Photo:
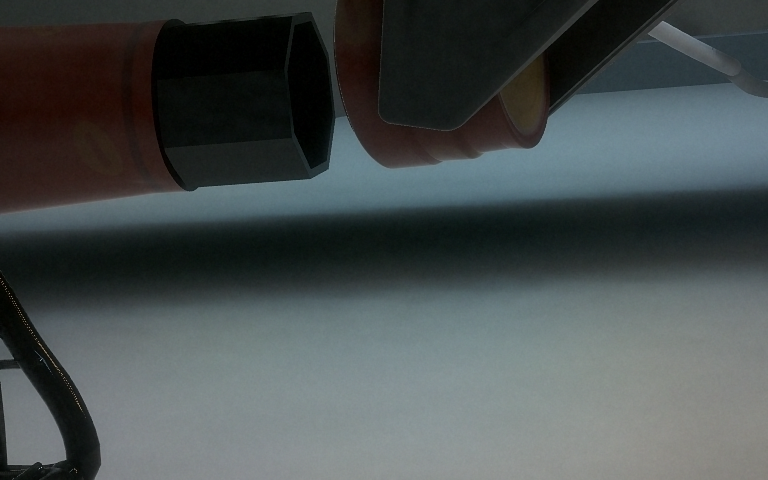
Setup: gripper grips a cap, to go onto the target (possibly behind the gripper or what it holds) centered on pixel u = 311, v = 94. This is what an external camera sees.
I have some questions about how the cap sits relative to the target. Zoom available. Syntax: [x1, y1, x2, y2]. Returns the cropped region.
[220, 0, 510, 290]
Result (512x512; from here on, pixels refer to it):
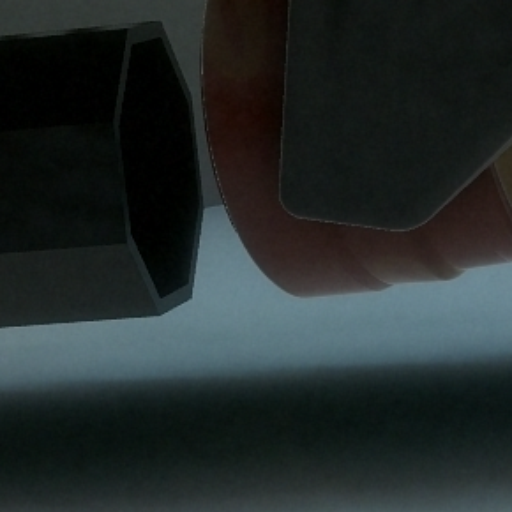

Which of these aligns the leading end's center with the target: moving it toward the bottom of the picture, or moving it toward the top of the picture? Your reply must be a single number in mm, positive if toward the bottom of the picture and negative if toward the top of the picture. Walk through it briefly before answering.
Leading end at x=262, y=121, target at x=160, y=166
Gap along the axis ≈ 9.1 mm
Pushed straight on, it lands at x=163, y=129
Its miss has a component of 36.2 px toward the top of the picture
Scale that way ≈ 11.35 px/mm
Offset = 36.2 / 11.35 = 3.2 mm
So: +3.2

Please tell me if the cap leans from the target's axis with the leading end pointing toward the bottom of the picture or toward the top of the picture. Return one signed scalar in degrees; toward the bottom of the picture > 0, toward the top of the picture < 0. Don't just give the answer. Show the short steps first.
Leading end at x=262, y=121
10 mm back along its center line: x=368, y=104
If it were straight, that would be at x=372, y=111
The difference has a component of 7.0 px toward the top of the picture
At about 11.54 px/mm, that's 7.0 / 11.54 = 0.6 mm
Its rear end leans asin(0.6 / 10) = 3° that way, so its leading end points toward the bottom of the picture
So: +3

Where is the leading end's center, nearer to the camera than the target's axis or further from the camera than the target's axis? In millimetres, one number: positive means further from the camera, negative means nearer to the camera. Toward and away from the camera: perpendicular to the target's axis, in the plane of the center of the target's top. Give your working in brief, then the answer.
Leading end at x=262, y=121, target at x=160, y=166
Gap along the axis ≈ 9.1 mm
Pushed straight on, it lands at x=163, y=129
Its miss has a component of 5.4 px further from the camera
Scale that way ≈ 3.18 px/mm
Offset = 5.4 / 3.18 = 1.7 mm
So: +1.7

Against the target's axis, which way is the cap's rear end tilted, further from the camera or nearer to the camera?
nearer

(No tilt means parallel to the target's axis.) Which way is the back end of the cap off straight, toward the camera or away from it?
Toward the camera, by 7°.
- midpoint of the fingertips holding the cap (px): x=428, y=225
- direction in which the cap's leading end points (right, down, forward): [-0.93, 0.11, 0.36]
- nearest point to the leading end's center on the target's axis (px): x=260, y=158
